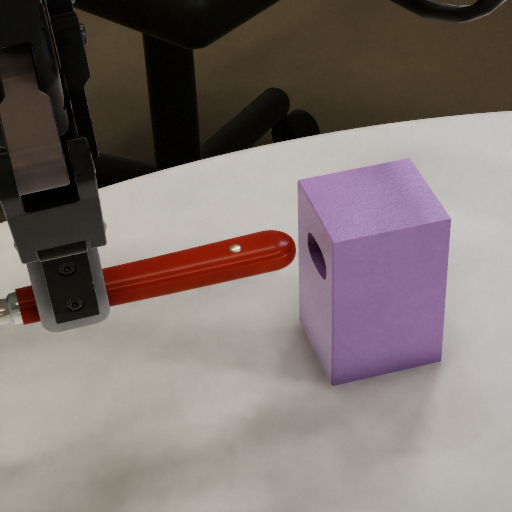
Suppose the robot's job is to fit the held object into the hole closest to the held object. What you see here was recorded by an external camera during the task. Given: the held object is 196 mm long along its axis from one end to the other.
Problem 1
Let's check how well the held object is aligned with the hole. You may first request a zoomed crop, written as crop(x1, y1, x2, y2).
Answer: crop(110, 120, 370, 380)
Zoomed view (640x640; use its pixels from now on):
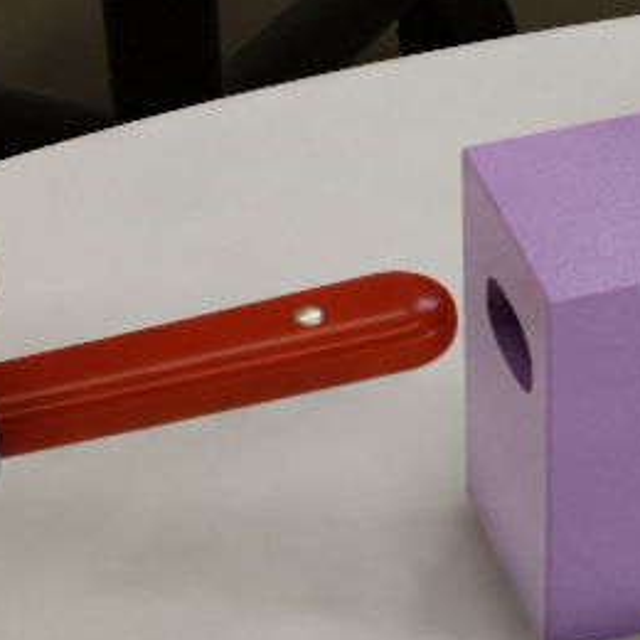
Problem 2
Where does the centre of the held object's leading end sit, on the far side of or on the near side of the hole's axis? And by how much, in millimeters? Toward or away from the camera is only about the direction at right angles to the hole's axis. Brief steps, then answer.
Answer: Leading end at (454, 306), hole at (509, 334)
Gap along the axis ≈ 7.1 mm
Pushed straight in, it lands at (505, 296)
Its miss has a component of 3.7 px to the near side
Scale that way ≈ 1.84 px/mm
Offset = 3.7 / 1.84 = 2.0 mm
=> near side, 2.0 mm
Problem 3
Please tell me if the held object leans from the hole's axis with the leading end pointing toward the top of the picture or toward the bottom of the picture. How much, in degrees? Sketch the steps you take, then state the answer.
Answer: Leading end at (454, 306)
50 mm back along its center line: (92, 399)
If it were straight, that would be at (90, 381)
The difference has a component of 17.6 px toward the bottom of the picture
At about 7.63 px/mm, that's 17.6 / 7.63 = 2.3 mm
Its back end leans asin(2.3 / 50) = 3° that way, so its leading end points toward the top of the picture
=> up, 3°
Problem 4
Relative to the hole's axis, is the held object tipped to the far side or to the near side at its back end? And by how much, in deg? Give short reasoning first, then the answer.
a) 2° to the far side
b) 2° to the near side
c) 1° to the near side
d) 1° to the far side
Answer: If it were straight, the held object would be seen about 77° from end-on
It's seen about 79° from end-on
Its back end leans 79 - 77 = 2° to the far side, so its leading end points to the near side
=> a
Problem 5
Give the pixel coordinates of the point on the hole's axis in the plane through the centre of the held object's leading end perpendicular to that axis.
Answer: (459, 344)
